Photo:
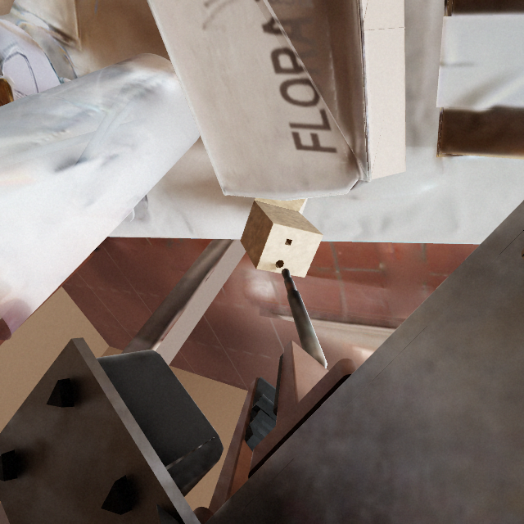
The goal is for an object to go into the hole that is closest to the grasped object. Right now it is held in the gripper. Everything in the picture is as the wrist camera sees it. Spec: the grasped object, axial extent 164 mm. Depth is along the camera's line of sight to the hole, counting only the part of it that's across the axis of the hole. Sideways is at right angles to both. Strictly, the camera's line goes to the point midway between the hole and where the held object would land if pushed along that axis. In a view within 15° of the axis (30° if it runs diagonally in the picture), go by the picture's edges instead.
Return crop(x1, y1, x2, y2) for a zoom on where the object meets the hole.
crop(240, 230, 340, 330)
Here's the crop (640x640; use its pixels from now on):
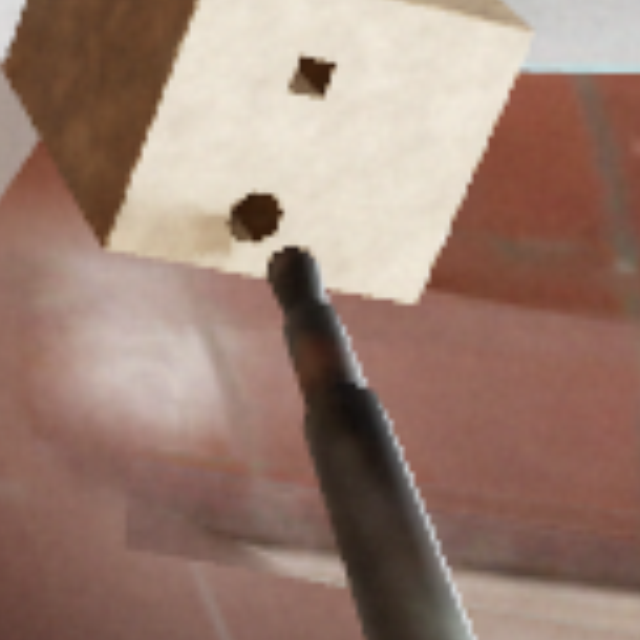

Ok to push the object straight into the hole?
No. Tilt the object's rear end 6 degrees right and 17 degrees to the far side, pivoting on its leading end. Shift the object 2 mm to the near side. Then push it straight in.
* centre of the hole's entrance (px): [255, 217]
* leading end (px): [291, 268]
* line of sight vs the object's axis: 21 degrees
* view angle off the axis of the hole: 35 degrees
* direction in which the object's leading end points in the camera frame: [-0.05, -0.31, 0.95]
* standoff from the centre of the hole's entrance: 11 mm
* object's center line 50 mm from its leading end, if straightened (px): [455, 504]
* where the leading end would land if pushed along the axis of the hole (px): [263, 227]
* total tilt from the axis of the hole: 18 degrees
